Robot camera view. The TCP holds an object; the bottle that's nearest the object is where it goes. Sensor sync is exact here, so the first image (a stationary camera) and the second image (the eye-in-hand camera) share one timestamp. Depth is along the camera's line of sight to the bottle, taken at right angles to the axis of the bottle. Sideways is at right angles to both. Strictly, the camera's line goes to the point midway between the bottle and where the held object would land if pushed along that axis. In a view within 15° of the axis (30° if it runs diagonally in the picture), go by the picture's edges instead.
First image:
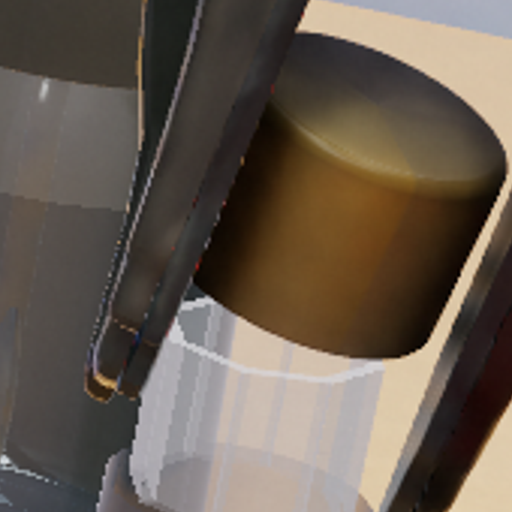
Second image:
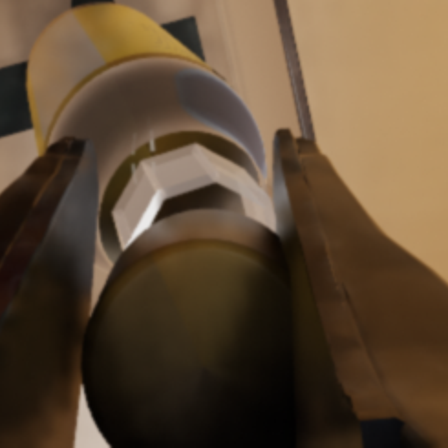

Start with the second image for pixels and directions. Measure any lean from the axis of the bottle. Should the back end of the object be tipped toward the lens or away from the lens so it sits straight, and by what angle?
Away from the lens, 11.2°
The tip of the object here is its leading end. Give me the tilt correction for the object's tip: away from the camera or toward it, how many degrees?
Toward the camera, 11.2°
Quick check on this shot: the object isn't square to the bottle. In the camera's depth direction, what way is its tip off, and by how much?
Away from the camera, 11.2°
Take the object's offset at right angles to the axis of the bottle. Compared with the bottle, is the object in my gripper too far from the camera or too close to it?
It's too far from the camera.
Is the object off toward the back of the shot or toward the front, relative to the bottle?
Toward the back
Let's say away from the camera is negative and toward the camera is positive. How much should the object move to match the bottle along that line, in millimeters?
+5.8 mm
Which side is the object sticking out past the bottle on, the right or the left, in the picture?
left
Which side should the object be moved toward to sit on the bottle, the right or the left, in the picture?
right
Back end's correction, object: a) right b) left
a
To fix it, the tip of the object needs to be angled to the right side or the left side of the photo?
It needs to be angled to the left side.
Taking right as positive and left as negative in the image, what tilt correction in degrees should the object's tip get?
-8.2°
